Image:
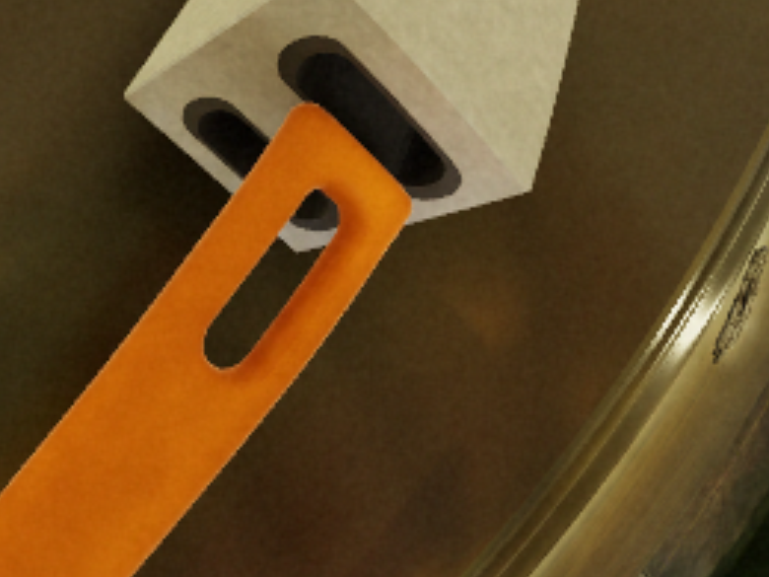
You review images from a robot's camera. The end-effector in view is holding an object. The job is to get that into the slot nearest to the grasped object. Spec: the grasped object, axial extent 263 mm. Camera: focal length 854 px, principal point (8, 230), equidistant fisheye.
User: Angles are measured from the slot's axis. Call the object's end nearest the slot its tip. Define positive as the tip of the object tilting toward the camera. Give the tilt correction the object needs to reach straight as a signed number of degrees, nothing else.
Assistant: -15
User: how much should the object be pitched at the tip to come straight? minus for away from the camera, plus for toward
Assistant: -15°
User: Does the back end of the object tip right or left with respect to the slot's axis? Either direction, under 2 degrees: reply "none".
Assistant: left
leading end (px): (362, 149)
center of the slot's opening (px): (371, 123)
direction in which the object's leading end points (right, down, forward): [0.61, -0.79, 0.05]
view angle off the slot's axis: 51 degrees
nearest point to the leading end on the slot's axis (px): (360, 147)
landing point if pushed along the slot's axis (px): (373, 125)
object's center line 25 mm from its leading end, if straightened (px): (284, 310)
